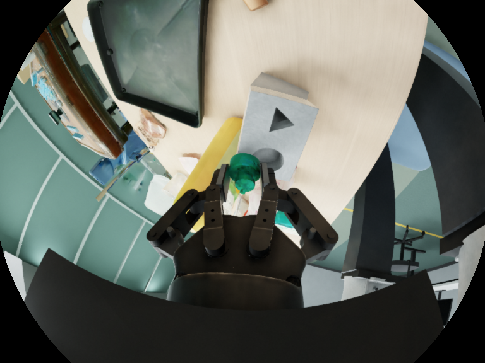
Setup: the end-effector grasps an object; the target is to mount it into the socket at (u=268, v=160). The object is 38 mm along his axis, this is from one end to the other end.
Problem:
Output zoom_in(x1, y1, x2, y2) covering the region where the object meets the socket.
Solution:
zoom_in(180, 100, 310, 230)
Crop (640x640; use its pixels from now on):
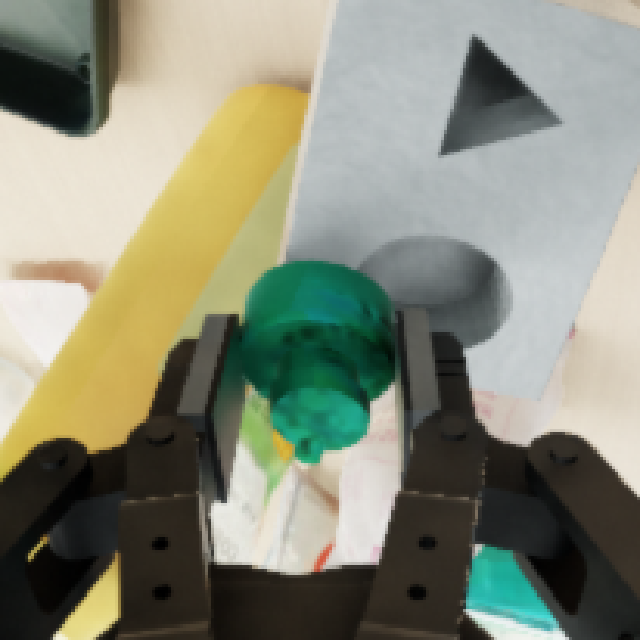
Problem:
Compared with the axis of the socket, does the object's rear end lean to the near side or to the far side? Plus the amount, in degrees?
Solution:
3° to the far side
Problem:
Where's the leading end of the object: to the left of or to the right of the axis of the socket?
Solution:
Left
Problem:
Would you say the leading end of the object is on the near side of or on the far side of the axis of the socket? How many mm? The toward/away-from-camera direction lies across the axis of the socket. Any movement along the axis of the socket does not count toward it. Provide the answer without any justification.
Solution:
3.5 mm to the near side
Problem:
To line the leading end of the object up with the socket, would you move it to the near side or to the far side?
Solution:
Far side
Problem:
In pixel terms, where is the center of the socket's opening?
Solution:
[433, 297]
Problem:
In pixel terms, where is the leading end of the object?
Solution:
[320, 313]
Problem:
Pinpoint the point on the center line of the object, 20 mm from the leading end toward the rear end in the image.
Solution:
[320, 369]
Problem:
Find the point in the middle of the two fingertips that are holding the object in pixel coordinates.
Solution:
[317, 363]
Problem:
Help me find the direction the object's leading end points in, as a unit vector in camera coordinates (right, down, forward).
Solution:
[0.02, -0.67, 0.74]
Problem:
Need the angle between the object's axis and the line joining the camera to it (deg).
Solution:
37
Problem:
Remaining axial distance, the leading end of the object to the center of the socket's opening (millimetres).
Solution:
8.8 mm
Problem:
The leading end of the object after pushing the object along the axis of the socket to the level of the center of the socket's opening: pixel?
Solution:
[321, 293]
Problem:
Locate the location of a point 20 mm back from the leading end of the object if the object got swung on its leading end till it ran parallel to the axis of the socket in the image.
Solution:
[319, 364]
